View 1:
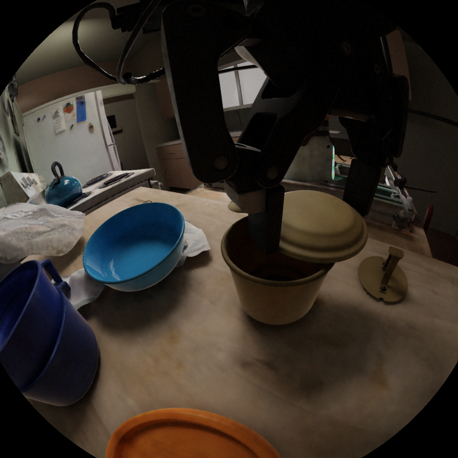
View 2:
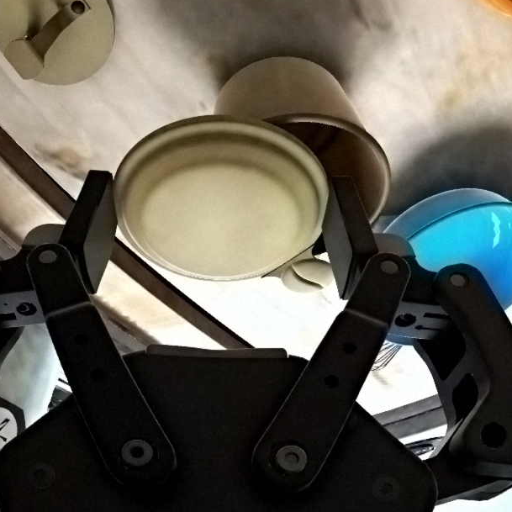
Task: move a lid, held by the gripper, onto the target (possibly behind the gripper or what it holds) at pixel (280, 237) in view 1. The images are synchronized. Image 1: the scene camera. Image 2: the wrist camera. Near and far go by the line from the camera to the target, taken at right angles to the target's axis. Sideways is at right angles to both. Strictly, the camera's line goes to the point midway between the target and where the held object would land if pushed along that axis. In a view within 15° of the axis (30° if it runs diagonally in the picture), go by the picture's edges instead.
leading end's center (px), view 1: (312, 220)
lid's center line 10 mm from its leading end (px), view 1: (314, 206)
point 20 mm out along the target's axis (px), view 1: (280, 206)
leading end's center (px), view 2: (220, 208)
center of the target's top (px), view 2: (294, 200)
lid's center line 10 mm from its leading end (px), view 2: (220, 229)
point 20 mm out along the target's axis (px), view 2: (301, 244)
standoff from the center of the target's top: 3.5 mm
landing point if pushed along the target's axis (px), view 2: (220, 201)
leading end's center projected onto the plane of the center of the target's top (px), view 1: (312, 224)
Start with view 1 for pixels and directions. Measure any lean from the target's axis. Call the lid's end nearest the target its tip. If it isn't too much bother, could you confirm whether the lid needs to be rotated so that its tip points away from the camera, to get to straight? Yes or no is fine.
No
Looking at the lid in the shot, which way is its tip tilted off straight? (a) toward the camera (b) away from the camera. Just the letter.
b
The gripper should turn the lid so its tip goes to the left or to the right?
So the tip goes to the right.
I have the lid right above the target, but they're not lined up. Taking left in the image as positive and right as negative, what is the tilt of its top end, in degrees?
-2°
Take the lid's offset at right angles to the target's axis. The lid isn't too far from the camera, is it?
Yes, it is.
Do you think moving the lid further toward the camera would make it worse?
No
